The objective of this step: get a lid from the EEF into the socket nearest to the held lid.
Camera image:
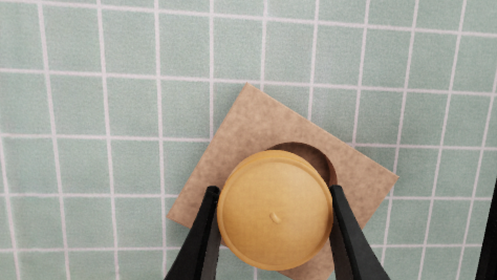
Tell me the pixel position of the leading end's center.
[274, 200]
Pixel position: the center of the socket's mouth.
[291, 188]
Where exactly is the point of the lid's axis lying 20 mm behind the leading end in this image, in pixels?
[275, 216]
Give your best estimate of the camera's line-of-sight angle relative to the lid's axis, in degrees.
23°
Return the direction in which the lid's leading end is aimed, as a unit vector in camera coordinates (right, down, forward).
[0.00, -0.06, 1.00]
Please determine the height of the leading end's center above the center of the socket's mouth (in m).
0.0146 m
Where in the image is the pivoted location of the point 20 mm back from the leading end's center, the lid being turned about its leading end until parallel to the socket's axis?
[278, 220]
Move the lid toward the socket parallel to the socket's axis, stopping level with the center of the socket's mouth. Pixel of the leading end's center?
[271, 189]
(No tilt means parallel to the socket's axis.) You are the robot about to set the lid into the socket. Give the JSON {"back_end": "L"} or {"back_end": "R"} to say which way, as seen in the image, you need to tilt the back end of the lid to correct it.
{"back_end": "R"}
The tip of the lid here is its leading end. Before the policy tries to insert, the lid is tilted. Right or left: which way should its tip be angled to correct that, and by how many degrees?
Left, 2 degrees
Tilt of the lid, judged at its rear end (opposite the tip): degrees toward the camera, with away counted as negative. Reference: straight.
7°
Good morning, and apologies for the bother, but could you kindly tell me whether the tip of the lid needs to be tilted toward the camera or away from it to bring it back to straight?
Toward
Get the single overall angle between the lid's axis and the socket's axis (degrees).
7°
